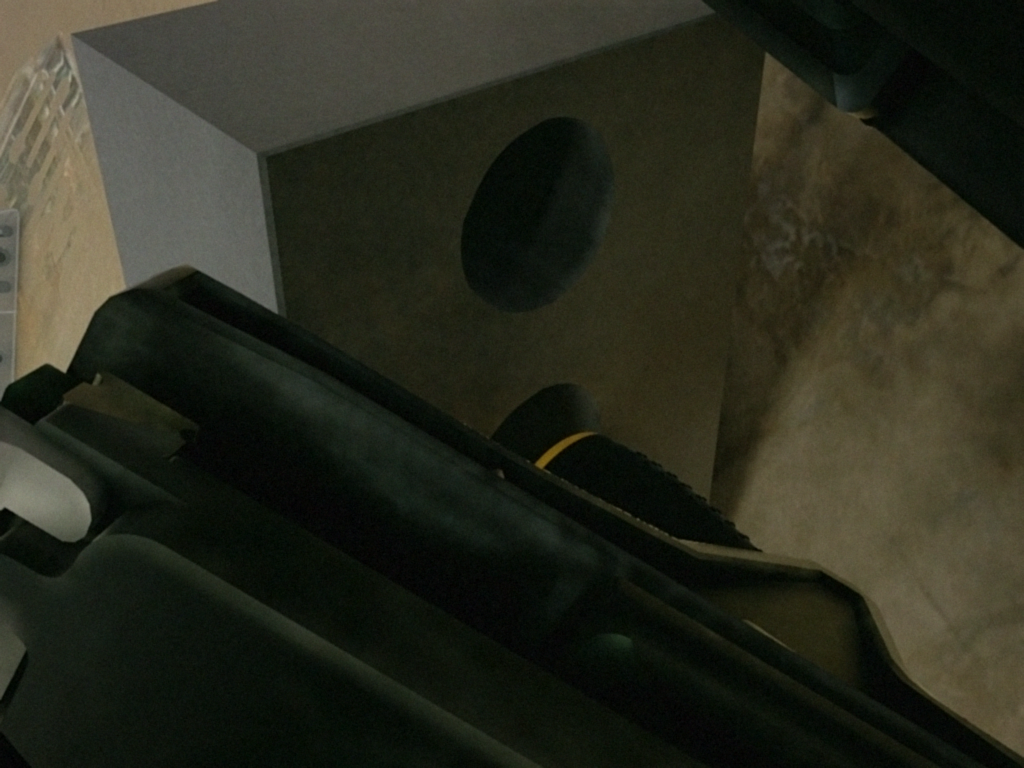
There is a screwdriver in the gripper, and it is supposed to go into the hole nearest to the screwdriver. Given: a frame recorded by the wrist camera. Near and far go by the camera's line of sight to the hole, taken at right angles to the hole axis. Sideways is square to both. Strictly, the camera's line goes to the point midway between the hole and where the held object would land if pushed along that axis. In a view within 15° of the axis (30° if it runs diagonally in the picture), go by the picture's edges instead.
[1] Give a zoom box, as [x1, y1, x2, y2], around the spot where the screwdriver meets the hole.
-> [370, 310, 680, 620]
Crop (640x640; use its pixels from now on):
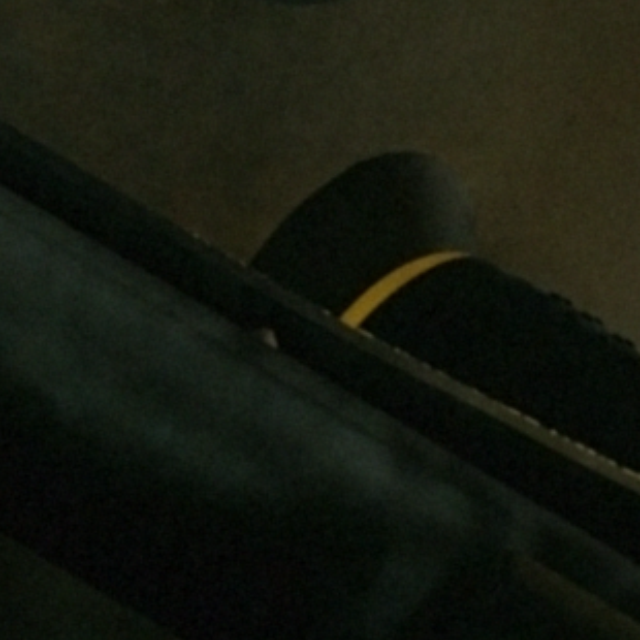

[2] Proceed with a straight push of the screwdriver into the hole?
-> Not yet. Swing the screwdriver's tail end 6.7° up in the image and 10.2° toward the camera, pivoting on its leading end. Then slide it straight in.
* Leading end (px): (370, 327)
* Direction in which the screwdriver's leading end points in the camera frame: [-0.64, -0.60, 0.48]
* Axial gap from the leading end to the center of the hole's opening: 2 mm
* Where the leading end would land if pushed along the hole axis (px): (353, 314)
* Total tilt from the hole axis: 12.1°
